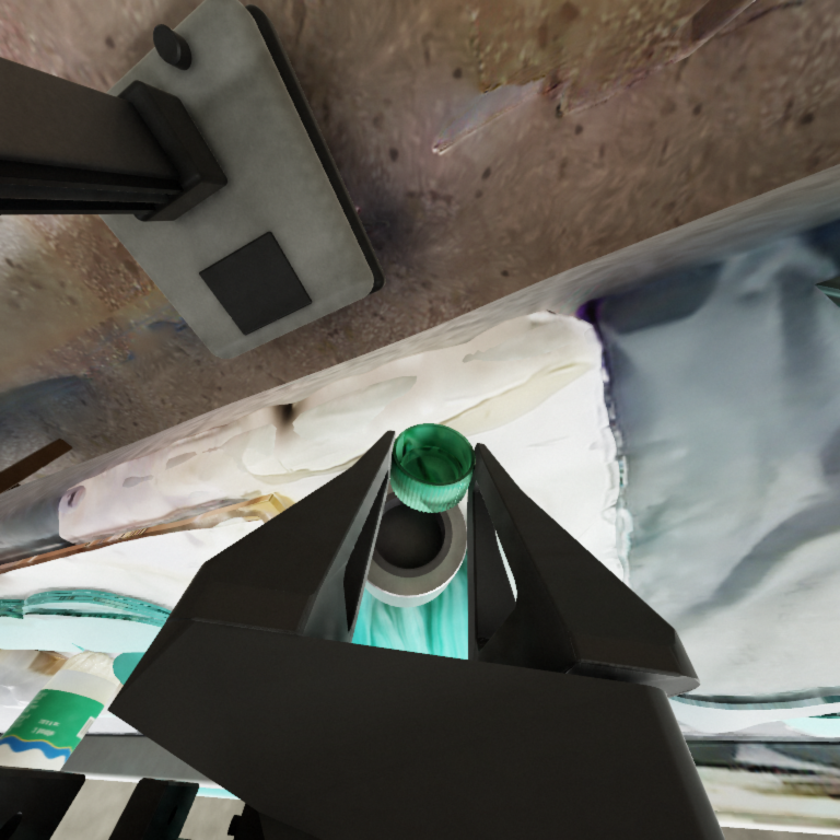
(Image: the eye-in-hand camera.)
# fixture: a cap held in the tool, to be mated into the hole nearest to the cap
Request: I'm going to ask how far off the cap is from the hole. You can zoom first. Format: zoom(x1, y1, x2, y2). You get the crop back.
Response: zoom(330, 410, 550, 630)
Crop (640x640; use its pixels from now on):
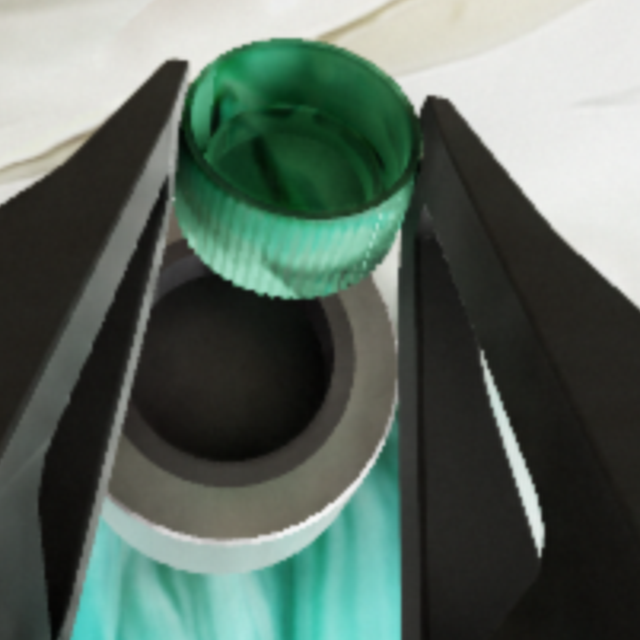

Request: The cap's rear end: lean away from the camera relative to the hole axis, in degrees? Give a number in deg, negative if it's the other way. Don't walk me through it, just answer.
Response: 9

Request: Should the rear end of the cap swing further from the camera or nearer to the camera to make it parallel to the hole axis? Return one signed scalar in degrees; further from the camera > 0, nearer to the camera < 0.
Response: -9

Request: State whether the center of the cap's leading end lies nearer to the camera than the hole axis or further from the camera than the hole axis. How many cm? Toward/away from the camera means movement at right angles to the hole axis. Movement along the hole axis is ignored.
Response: Further, 1.14 cm
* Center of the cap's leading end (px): [286, 201]
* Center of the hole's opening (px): [228, 347]
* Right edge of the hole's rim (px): [333, 367]
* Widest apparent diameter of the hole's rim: 214 px
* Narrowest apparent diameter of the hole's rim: 212 px
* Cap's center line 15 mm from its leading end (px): [300, 130]
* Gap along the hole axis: 2.83 cm
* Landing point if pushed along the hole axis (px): [269, 283]
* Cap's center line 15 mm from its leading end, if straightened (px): [297, 144]
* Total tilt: 9 degrees
